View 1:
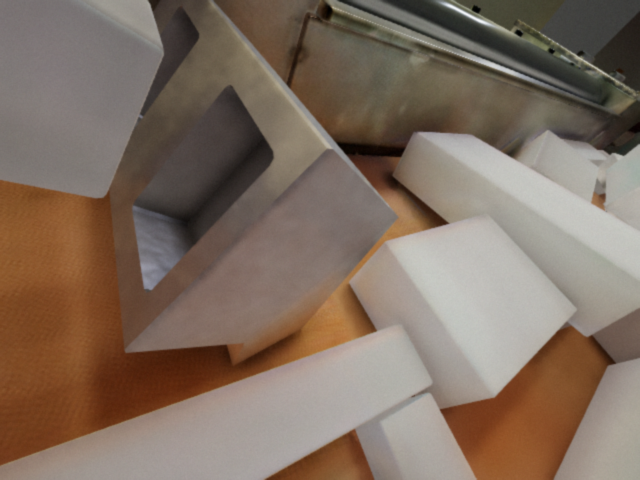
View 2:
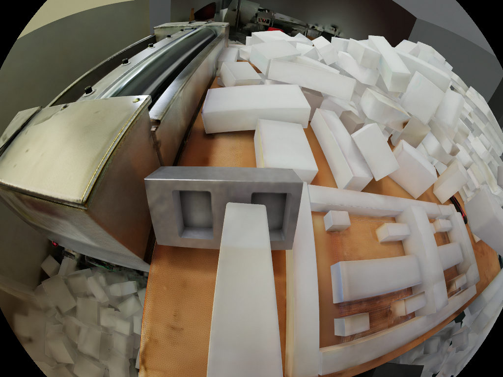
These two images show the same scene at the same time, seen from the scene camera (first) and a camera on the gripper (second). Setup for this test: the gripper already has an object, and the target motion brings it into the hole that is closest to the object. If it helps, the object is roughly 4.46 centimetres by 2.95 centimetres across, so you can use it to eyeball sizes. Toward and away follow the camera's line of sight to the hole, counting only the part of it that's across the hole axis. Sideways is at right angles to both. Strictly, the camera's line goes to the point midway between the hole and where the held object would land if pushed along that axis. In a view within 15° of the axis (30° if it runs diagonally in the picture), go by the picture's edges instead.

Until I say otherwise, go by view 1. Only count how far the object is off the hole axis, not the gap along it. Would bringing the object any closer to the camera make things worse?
No
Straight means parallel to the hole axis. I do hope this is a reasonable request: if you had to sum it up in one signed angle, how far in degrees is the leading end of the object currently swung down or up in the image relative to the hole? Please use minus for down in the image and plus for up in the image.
+9°
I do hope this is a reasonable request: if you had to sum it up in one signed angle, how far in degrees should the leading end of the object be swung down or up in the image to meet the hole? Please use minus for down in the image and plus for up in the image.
-9°
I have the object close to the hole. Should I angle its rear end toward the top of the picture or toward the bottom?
Top
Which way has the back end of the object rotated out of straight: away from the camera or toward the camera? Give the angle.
Away from the camera, 5°
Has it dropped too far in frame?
No
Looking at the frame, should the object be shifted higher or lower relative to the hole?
Lower
